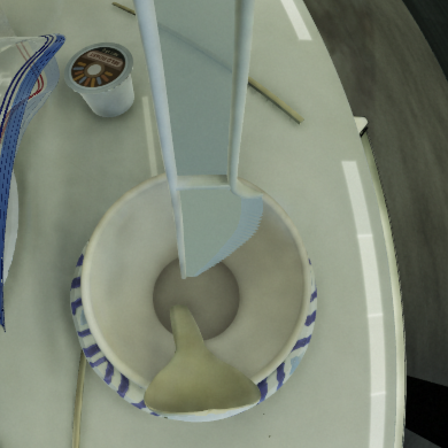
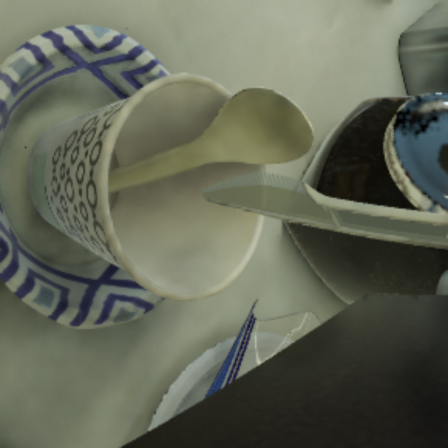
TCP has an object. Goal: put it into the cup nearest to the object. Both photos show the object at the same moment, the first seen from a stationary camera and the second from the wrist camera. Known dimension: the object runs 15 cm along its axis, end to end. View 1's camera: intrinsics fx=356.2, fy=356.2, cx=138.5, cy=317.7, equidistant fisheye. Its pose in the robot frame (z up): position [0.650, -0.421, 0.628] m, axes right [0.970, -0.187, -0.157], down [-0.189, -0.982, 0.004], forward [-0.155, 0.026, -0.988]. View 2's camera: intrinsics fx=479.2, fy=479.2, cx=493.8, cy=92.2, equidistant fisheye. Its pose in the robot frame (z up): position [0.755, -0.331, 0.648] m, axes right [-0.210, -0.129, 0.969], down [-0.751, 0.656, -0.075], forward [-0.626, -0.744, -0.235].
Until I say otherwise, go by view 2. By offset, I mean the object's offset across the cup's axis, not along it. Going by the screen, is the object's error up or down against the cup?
The error is down on the screen.

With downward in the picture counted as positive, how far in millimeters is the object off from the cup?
+1.9 mm

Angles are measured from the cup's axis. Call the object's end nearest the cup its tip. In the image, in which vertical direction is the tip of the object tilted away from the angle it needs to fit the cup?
Up
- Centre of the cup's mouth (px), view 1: (195, 279)
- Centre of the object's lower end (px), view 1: (190, 276)
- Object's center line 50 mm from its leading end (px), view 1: (186, 221)
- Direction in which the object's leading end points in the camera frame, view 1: [0.16, 0.13, 0.98]
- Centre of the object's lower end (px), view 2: (202, 194)
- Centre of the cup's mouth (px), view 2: (196, 189)
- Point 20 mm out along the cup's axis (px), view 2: (230, 191)
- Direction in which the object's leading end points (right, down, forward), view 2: [-0.94, 0.00, 0.35]
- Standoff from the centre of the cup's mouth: 3.2 mm
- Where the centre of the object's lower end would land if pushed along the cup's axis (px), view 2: (197, 194)
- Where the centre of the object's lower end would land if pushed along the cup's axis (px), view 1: (190, 277)
